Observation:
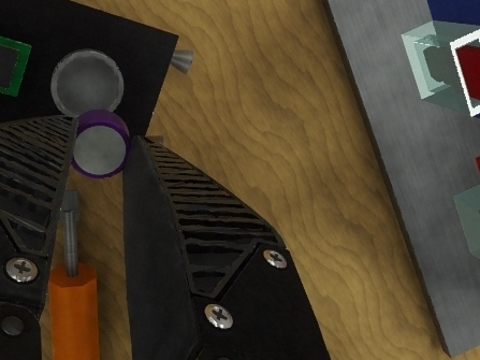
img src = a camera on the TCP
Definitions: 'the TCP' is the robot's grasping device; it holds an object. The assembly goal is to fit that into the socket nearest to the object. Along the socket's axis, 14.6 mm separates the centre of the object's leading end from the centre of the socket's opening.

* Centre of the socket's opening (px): x=87, y=87
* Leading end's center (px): x=98, y=137
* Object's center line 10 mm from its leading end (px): x=99, y=150
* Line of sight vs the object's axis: 21°
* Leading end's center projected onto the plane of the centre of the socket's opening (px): x=96, y=124
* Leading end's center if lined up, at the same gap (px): x=88, y=96
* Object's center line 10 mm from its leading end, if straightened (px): x=100, y=147
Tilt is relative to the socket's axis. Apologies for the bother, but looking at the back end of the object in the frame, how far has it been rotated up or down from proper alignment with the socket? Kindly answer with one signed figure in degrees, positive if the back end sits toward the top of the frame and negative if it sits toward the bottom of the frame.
-5°
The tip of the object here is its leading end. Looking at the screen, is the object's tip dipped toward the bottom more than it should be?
No
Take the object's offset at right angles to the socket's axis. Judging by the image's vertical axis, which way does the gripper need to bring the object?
Up
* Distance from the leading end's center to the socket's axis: 12.6 mm
